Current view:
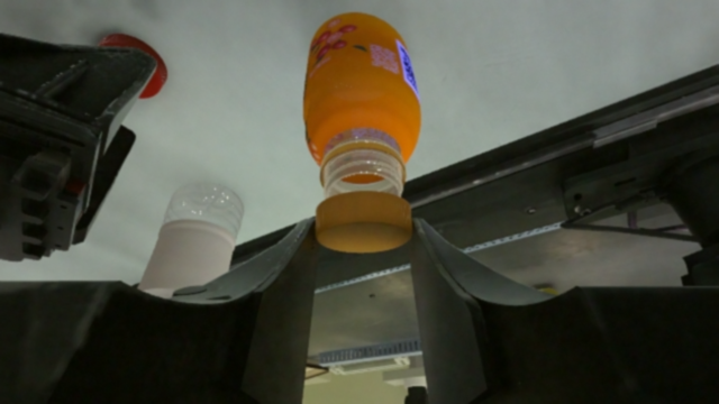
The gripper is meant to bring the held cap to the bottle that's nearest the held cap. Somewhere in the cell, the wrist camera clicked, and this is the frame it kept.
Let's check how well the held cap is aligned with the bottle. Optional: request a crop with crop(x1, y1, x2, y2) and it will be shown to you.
crop(260, 100, 430, 270)
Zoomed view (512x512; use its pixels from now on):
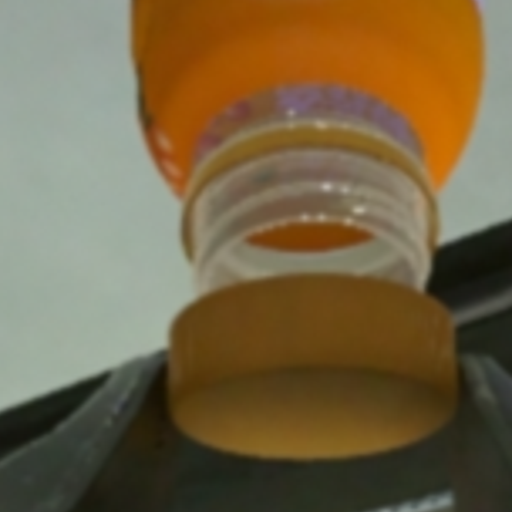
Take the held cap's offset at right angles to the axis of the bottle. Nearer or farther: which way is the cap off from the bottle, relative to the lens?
Nearer
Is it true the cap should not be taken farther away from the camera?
No
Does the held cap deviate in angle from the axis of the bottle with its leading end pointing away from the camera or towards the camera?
Towards
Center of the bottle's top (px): (311, 293)
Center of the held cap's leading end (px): (310, 337)
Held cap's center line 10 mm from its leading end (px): (313, 405)
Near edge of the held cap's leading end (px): (309, 272)
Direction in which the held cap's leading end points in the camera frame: [-0.02, -0.90, 0.43]
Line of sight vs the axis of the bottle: 52°
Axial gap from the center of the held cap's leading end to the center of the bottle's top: 9.6 mm
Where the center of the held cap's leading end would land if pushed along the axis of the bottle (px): (309, 284)
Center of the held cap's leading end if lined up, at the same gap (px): (313, 346)
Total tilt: 12°
